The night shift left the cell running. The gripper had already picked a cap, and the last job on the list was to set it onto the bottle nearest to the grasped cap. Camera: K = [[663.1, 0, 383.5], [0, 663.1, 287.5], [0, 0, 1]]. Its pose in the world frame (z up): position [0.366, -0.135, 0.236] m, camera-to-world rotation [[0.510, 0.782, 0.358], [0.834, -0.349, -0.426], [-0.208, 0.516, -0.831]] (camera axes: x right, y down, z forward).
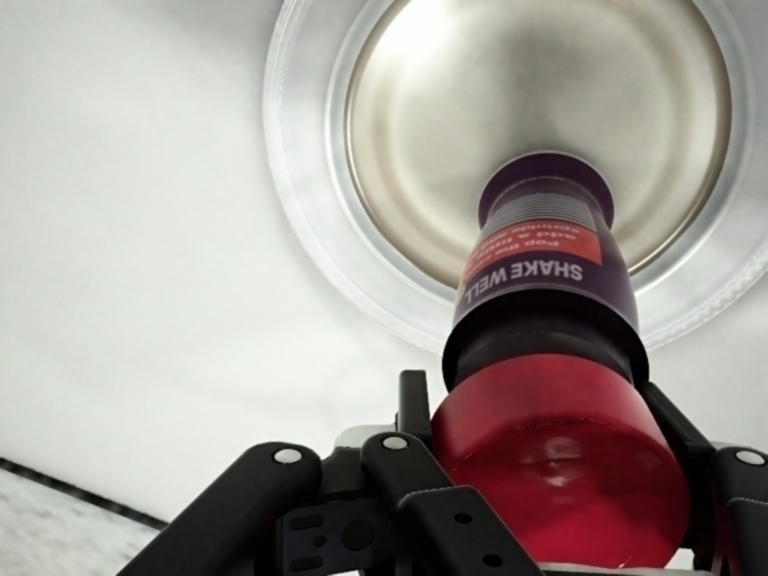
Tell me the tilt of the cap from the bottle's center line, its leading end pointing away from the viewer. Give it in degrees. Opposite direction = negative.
6

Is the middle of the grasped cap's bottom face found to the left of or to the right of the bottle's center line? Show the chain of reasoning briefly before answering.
Leading end at (537, 451), bottle at (541, 404)
Gap along the axis ≈ 15.1 mm
Pushed straight on, it lands at (538, 405)
Its miss has a component of 2.7 px to the left
Scale that way ≈ 4.36 px/mm
Offset = 2.7 / 4.36 = 0.6 mm
Answer: Left

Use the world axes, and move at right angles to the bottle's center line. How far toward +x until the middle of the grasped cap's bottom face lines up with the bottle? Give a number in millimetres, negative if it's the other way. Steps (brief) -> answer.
Move to the right ≈ 0.6 mm, along [0.43, 0.90, 0.00]
Move away from the viewer ≈ -0.2 mm, along [0.90, -0.43, 0.00]
x: 0.6 × 0.43 + -0.2 × 0.9 = 0.1 mm
Answer: 0.1

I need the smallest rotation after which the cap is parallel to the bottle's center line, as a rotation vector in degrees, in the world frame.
[12, 1, 0]

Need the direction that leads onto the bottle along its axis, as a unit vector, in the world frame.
[0.00, 0.00, -1.00]

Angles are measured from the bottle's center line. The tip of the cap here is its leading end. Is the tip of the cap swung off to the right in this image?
No.

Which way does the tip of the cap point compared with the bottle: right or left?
Left
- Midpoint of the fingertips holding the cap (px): (519, 406)
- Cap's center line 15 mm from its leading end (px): (551, 500)
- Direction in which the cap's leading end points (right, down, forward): [0.03, -0.42, 0.91]
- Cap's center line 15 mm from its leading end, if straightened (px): (536, 506)
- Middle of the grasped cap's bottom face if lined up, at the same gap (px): (540, 451)
